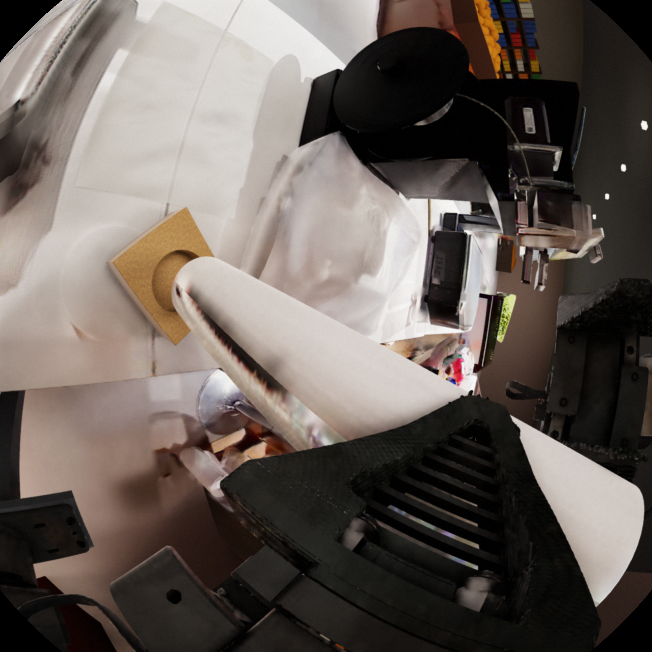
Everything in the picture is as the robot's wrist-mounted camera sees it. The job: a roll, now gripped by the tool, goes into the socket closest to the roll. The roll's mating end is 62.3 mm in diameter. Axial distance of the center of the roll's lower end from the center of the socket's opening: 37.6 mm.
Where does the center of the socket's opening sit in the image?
(181, 282)
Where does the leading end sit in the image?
(203, 290)
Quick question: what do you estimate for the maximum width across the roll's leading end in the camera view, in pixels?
68 px
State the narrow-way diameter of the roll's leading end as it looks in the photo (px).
60 px
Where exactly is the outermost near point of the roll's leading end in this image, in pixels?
(172, 283)
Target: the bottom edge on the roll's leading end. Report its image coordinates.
(195, 321)
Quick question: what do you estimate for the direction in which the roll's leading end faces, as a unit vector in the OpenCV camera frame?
[-0.67, -0.38, 0.64]
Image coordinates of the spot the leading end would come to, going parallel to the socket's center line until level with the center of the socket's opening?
(186, 286)
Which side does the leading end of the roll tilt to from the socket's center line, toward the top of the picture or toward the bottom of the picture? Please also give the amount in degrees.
Up, 12°
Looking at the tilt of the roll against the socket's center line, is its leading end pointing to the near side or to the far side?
Far side
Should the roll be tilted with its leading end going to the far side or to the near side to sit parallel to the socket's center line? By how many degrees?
Near side, 5°
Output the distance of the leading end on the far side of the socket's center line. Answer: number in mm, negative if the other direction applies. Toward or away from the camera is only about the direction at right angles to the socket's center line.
7
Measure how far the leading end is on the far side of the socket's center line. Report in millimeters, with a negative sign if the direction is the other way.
7
